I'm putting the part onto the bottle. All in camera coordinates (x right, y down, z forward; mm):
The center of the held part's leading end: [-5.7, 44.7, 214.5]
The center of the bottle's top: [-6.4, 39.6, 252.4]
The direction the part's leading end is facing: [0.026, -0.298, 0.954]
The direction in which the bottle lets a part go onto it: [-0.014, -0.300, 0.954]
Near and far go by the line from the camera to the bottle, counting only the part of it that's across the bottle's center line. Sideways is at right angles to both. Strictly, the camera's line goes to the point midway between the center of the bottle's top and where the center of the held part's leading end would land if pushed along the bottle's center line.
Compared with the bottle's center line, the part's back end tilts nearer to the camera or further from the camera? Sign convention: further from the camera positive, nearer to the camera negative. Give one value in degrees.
0
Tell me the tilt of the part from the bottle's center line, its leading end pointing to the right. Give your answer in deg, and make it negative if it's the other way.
2
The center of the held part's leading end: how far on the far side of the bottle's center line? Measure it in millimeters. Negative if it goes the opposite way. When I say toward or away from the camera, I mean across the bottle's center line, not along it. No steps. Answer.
-6.5
